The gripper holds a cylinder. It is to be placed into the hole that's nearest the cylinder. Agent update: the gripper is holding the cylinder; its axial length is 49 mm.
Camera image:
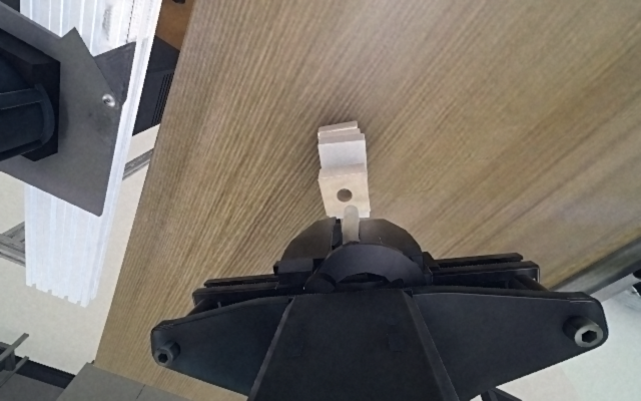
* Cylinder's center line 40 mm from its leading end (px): (352, 241)
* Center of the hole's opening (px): (344, 195)
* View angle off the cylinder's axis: 18.5 degrees
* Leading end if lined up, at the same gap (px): (344, 211)
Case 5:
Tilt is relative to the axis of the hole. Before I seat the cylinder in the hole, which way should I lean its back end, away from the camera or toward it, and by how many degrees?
Away from the camera, by 15.5 degrees.
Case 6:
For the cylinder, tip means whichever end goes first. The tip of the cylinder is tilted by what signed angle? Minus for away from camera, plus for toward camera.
-15.5°
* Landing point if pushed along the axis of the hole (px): (350, 195)
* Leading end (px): (350, 212)
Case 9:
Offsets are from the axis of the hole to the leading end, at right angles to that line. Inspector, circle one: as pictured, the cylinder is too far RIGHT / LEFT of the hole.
Right
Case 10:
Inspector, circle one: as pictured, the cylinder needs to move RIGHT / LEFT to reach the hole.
Left
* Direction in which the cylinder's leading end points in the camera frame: [0.10, -0.27, 0.96]
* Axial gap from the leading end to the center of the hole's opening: 18.5 mm
